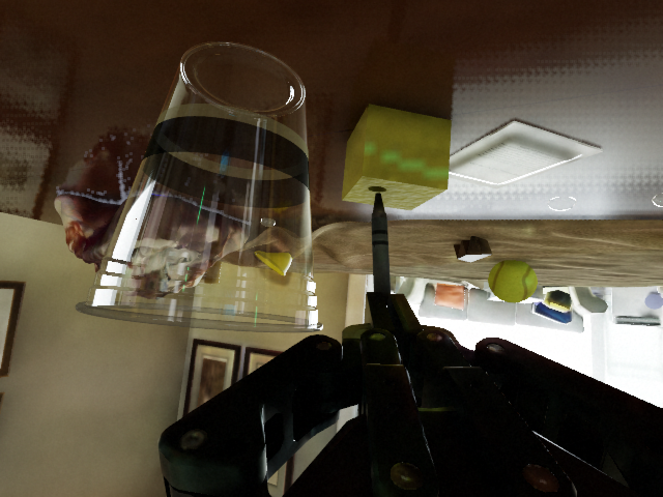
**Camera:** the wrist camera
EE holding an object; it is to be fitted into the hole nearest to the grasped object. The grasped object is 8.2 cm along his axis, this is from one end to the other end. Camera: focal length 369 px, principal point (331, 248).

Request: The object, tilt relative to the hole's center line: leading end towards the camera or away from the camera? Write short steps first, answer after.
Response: If it were straight, the object would be seen about 72° from end-on
It's seen about 64° from end-on
Its tail end leans 72 - 64 = 8° towards the camera, so its leading end points away from the camera
Final answer: Away
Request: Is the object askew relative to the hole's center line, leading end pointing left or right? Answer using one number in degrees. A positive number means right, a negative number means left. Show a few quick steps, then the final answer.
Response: Leading end at (378, 192)
50 mm back along its center line: (381, 287)
If it were straight, that would be at (370, 289)
The difference has a component of 11.3 px right
At about 2.07 px/mm, that's 11.3 / 2.07 = 5.5 mm
Its tail end leans asin(5.5 / 50) = 6° that way, so its leading end points left
Final answer: -6
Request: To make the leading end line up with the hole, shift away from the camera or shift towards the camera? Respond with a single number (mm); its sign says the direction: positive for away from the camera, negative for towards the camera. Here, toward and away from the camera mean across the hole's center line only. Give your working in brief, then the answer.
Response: Leading end at (378, 192), hole at (377, 189)
Gap along the axis ≈ 2.4 mm
Pushed straight in, it lands at (378, 188)
Its miss has a component of 1.1 px towards the camera
Scale that way ≈ 0.61 px/mm
Offset = 1.1 / 0.61 = 1.8 mm
Final answer: 1.8
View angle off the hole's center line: 72°
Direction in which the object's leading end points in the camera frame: [0.00, -0.95, 0.30]
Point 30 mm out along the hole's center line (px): (372, 245)
